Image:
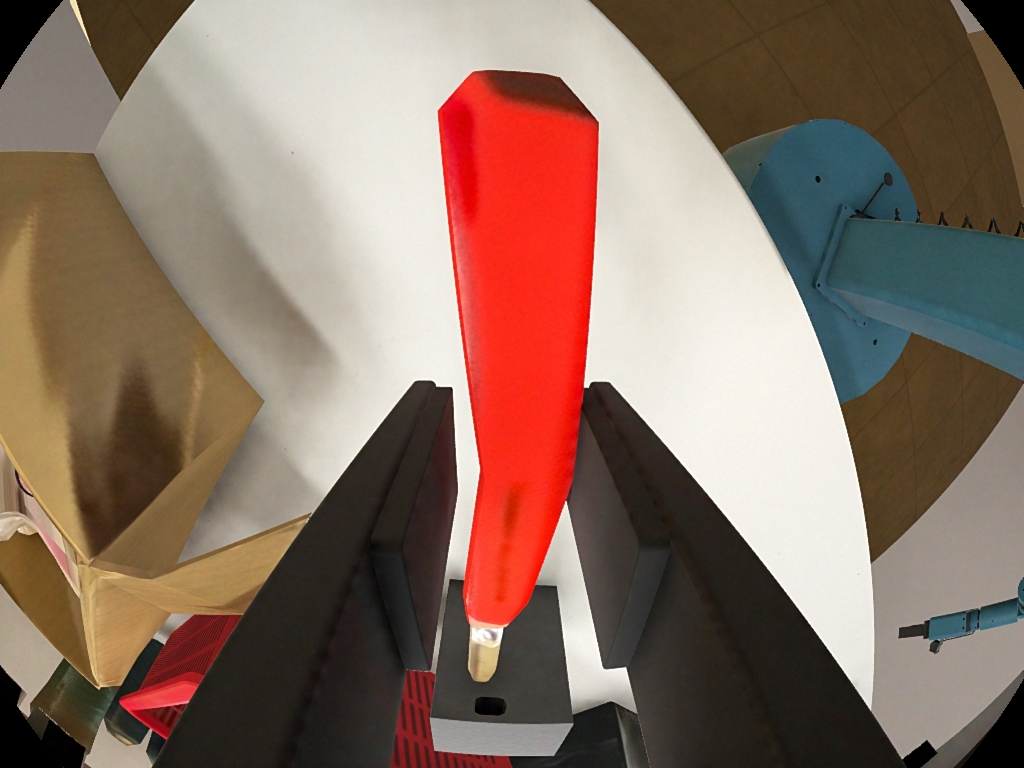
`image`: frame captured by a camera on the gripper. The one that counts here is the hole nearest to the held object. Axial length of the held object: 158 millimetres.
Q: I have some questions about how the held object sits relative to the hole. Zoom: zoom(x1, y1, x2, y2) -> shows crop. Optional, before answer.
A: zoom(410, 600, 550, 740)
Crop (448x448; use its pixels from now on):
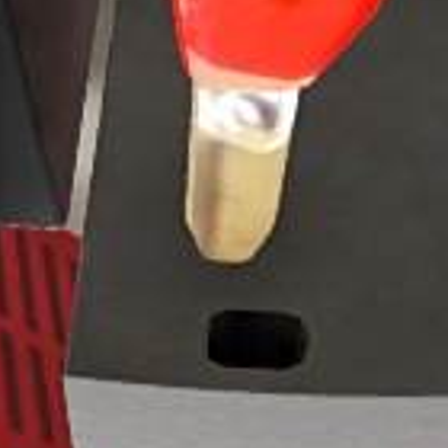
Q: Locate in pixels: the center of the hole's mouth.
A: (255, 339)
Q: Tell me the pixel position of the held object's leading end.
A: (226, 246)
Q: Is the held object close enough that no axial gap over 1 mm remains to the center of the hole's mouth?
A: No
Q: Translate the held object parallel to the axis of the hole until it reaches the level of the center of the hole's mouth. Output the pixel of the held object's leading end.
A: (220, 308)
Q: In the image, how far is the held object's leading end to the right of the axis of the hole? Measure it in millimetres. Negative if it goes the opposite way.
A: -4
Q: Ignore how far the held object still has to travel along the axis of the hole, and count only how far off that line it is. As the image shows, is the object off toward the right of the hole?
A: No
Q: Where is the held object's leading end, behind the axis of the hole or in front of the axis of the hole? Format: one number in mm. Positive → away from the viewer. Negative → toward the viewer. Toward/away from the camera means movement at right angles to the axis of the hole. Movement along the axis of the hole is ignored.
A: +4
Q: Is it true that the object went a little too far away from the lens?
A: Yes
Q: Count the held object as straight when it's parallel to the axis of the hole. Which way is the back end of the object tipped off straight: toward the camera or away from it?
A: The back end is tipped toward the camera.
